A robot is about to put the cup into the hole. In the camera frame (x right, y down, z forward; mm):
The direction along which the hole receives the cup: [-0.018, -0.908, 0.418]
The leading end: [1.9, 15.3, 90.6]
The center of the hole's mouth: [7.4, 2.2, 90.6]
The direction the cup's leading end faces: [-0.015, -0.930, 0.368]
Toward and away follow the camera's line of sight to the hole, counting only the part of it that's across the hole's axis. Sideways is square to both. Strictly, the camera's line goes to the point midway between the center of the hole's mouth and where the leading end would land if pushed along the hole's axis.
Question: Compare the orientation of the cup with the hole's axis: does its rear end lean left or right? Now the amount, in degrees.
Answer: 0°
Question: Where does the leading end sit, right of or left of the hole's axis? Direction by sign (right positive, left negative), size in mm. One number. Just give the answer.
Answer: -6
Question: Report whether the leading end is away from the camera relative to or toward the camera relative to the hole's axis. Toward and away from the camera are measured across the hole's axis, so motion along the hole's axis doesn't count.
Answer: Away
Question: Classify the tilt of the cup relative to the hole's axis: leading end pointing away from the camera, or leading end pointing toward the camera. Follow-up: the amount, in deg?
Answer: Toward, 3°
